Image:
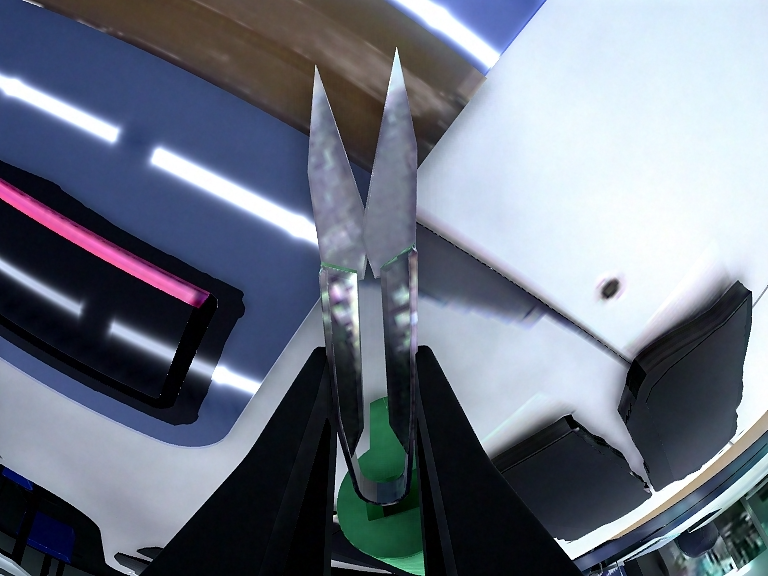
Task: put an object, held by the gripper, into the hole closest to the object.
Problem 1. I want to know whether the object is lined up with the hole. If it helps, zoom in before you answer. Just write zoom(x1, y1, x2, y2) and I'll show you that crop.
zoom(210, 286, 500, 576)
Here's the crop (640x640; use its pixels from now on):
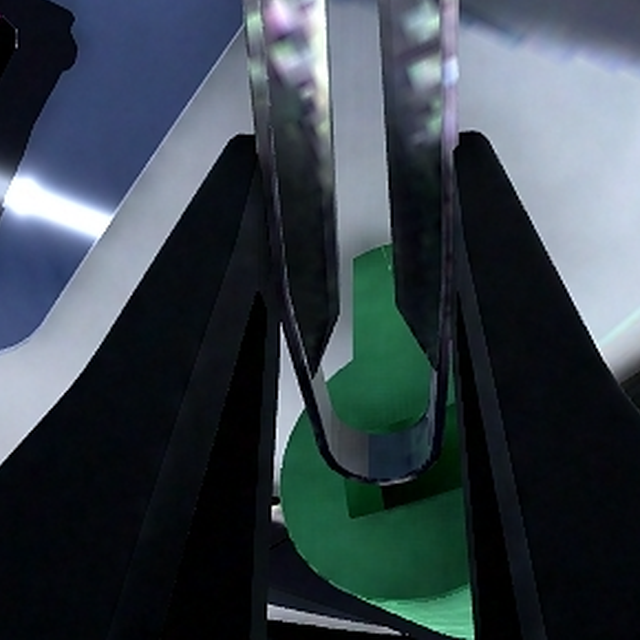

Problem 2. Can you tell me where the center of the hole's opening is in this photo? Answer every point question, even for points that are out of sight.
(412, 458)

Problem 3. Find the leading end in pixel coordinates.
(382, 462)

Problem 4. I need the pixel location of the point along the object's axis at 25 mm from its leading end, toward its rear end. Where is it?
(375, 334)

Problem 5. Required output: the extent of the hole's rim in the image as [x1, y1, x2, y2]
[338, 396, 493, 519]

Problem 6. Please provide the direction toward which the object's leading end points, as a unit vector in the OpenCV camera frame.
[0.03, 0.93, 0.37]

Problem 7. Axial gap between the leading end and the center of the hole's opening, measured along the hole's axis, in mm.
11.6 mm

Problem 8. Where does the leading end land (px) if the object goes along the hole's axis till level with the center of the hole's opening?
(415, 489)

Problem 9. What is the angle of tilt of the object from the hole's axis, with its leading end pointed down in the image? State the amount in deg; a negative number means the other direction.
15

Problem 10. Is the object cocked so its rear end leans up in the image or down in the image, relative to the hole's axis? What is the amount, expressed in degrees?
15° up

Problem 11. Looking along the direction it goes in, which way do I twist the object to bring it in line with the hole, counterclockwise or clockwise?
Twist it 5° counterclockwise.

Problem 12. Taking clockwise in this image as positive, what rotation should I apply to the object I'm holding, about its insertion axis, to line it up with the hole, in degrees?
-5°

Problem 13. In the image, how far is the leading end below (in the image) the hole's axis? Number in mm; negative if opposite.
5.0

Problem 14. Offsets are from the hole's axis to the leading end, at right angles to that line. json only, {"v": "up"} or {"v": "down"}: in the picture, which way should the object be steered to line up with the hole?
{"v": "up"}

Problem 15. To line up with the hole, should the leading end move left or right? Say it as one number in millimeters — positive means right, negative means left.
-0.4
